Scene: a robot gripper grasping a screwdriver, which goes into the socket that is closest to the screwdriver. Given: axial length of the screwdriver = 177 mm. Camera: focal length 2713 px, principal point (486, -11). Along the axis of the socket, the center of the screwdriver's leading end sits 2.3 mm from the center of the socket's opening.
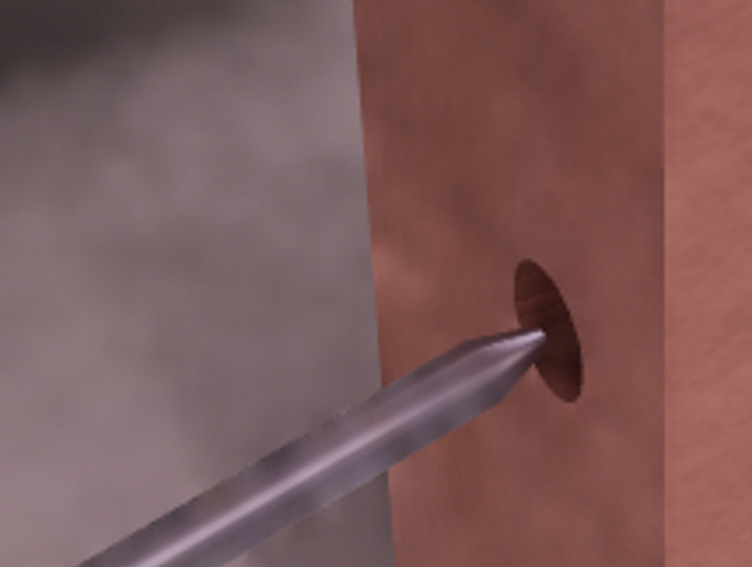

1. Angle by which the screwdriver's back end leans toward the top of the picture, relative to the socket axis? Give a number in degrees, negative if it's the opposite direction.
-10

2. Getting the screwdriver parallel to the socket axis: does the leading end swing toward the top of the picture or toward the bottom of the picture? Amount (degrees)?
down, 10 deg

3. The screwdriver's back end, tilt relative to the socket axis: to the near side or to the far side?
far side

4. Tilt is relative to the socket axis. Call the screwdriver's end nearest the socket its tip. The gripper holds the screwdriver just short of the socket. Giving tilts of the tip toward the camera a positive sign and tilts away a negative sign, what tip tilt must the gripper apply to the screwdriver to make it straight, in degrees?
-5°

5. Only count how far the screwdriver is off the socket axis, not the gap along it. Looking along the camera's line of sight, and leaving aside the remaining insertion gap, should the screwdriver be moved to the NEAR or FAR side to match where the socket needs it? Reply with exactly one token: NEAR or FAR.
FAR

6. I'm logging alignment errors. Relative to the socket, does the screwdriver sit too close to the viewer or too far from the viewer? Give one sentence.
It sits too close to the viewer.
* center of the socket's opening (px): (547, 331)
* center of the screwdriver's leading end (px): (541, 336)
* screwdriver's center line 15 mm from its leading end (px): (335, 460)
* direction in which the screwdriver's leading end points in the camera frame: [0.83, -0.46, 0.31]
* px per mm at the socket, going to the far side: 5.5
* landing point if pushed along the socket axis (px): (573, 324)
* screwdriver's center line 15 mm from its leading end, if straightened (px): (321, 416)
